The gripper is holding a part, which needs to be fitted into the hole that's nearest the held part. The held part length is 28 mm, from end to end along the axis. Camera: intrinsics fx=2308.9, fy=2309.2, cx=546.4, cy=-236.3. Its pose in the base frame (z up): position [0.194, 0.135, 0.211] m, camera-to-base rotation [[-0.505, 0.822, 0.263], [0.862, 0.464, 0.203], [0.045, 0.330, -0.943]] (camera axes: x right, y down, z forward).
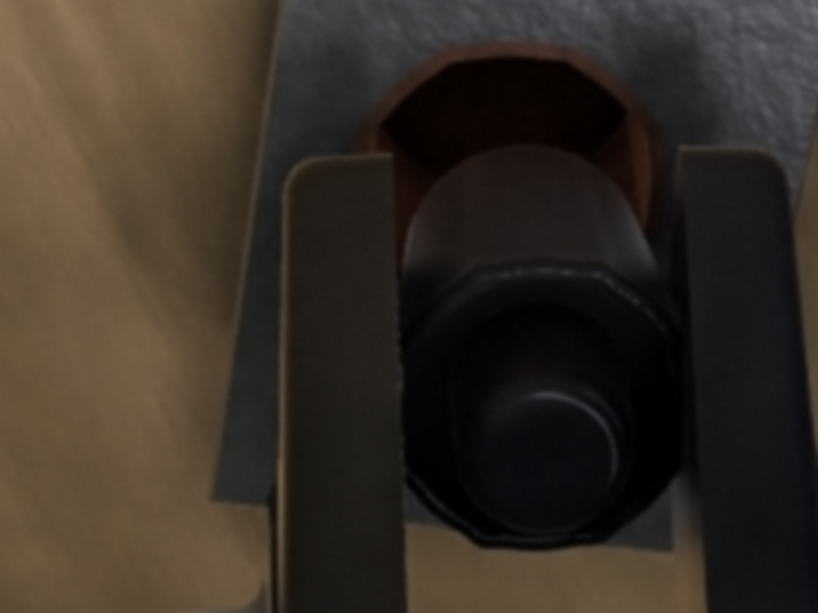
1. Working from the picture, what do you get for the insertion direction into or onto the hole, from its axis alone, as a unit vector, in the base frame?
[0.00, 0.00, -1.00]
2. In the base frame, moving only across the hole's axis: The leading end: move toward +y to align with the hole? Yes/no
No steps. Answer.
no
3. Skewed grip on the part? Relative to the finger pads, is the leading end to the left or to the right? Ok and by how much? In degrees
left, 1 deg
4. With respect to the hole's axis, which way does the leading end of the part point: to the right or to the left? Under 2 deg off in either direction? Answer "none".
none
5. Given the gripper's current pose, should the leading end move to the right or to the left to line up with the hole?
left
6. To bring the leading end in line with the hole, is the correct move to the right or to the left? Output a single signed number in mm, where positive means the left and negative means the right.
0.7
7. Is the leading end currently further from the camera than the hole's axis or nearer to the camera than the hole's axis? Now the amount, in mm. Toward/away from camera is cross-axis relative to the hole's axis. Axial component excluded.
further, 0.5 mm
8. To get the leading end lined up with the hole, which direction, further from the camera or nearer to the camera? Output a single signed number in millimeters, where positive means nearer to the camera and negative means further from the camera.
0.5
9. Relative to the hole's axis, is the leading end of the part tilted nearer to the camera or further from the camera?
further
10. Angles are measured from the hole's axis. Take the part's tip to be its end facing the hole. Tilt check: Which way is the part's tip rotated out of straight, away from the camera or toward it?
The tip is rotated 8° away from the camera.
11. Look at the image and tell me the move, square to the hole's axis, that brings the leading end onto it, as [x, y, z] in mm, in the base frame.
[0.0, -0.9, 0.0]
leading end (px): [523, 254]
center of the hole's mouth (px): [508, 185]
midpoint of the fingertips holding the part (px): [529, 250]
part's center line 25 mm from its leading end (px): [543, 430]
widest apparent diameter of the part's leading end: 237 px
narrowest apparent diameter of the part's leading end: 221 px
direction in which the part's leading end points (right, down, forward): [-0.06, -0.19, 0.98]
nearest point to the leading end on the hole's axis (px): [511, 248]
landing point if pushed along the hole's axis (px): [519, 190]
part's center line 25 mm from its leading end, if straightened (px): [538, 487]
